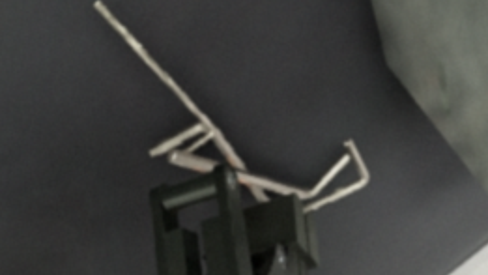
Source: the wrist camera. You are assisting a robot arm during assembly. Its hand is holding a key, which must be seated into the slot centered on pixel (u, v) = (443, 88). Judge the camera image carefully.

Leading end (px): (361,159)
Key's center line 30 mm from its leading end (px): (265,206)
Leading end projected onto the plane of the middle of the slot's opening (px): (443,120)
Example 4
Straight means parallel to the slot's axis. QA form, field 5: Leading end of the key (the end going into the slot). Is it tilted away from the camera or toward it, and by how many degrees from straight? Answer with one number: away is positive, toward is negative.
-5°
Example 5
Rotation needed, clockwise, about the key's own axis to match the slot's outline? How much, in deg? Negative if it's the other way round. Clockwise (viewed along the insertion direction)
+9
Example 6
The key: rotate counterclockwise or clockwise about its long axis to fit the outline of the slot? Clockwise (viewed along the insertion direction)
Clockwise
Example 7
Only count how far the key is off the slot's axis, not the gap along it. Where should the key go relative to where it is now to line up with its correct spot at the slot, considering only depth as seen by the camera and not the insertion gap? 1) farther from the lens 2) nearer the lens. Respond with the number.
2
